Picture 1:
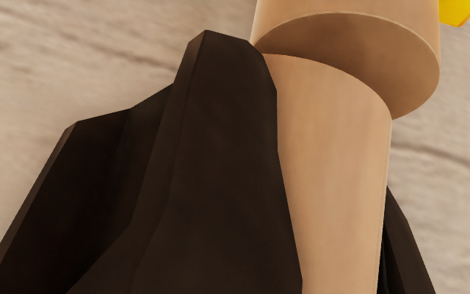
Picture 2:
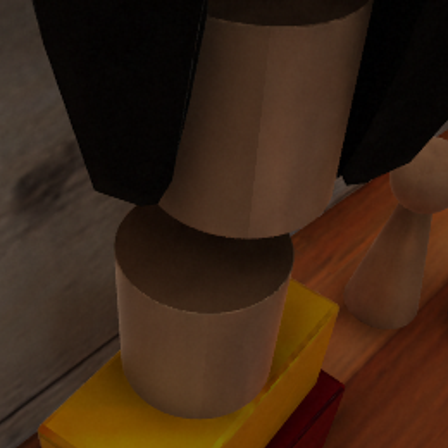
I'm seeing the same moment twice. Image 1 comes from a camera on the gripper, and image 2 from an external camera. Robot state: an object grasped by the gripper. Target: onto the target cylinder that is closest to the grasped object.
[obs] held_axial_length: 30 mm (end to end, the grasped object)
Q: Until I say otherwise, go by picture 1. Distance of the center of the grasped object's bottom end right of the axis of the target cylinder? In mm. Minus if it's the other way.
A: -7
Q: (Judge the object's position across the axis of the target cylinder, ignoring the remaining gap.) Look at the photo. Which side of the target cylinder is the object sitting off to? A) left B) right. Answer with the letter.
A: A
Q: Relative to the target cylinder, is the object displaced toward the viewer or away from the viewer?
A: Toward the viewer
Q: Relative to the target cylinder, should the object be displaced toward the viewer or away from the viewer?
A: Away from the viewer
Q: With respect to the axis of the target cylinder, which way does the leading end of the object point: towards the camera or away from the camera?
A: towards
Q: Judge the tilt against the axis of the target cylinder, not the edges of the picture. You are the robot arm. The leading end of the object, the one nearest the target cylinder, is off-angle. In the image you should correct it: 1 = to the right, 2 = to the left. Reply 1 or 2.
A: 2
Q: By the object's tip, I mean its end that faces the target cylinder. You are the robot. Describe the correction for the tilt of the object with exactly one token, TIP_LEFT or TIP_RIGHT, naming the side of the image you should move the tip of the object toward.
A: TIP_LEFT
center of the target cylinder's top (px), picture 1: (338, 79)
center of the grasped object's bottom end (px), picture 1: (285, 115)
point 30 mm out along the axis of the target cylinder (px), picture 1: (318, 276)
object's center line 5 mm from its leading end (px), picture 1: (279, 146)
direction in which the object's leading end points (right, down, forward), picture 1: [0.22, -0.88, 0.41]
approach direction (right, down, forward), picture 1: [0.18, -0.87, 0.46]
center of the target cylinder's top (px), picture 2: (205, 244)
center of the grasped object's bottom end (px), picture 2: (239, 178)
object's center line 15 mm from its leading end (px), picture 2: (247, 86)
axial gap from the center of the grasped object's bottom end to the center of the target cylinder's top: 9 mm
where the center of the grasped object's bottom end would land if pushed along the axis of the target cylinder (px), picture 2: (234, 221)
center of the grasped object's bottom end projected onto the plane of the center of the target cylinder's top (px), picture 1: (293, 64)
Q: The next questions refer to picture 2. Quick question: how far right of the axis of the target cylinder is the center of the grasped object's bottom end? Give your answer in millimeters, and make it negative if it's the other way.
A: 4
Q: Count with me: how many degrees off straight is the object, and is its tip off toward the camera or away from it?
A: 3 degrees, toward the camera.
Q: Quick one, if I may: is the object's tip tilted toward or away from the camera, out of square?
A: Toward
